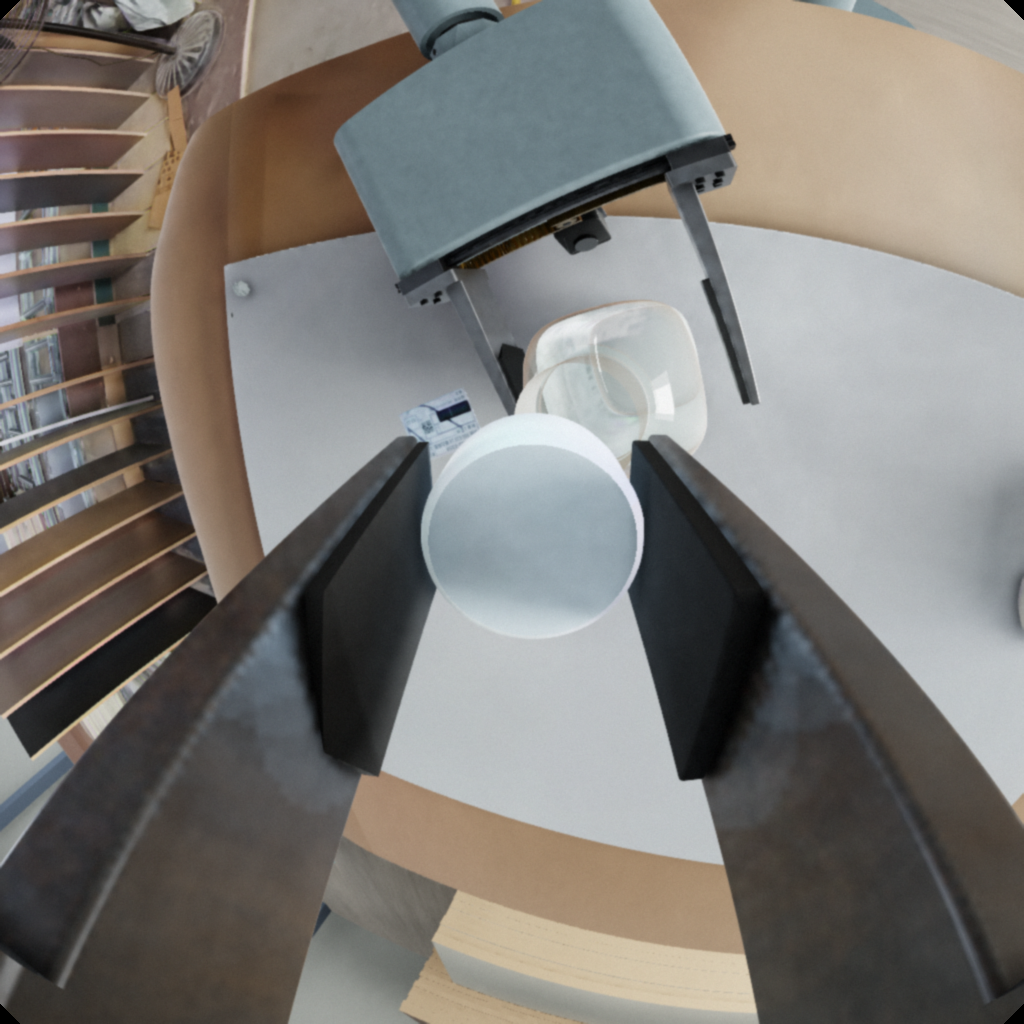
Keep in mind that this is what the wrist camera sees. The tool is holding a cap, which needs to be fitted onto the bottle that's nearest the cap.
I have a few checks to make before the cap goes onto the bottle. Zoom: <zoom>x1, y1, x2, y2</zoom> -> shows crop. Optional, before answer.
<zoom>350, 260, 730, 640</zoom>
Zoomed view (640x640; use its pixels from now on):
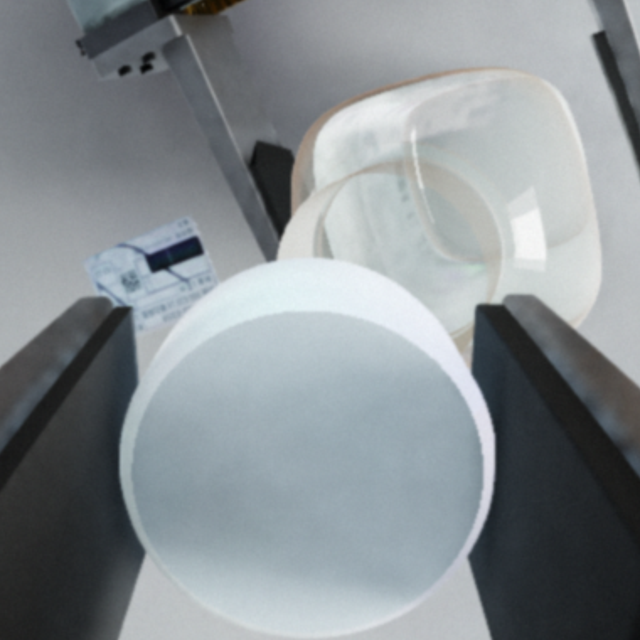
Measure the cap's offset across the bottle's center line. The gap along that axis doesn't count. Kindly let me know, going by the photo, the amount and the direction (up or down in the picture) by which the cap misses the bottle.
Down, 8.6 mm
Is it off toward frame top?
No
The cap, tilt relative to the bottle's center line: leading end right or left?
left
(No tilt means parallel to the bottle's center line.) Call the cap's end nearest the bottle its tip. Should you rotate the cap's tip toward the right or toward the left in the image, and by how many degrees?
Toward the right, 18°
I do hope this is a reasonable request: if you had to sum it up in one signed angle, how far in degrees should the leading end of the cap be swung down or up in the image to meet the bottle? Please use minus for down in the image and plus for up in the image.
+4°
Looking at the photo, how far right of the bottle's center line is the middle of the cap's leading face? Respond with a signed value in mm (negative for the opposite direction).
-0.5
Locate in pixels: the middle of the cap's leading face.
(308, 413)
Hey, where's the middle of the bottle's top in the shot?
(379, 281)
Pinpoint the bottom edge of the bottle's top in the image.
(374, 383)
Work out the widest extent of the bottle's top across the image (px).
219 px
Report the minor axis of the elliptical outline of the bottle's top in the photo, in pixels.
202 px
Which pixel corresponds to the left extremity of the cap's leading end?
(152, 407)
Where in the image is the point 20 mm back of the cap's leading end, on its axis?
(307, 483)
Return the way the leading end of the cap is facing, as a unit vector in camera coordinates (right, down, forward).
[0.05, -0.35, 0.94]
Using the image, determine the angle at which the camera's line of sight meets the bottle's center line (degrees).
19°
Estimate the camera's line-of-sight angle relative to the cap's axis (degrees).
20°
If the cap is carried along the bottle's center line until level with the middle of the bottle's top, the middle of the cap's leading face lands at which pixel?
(374, 335)
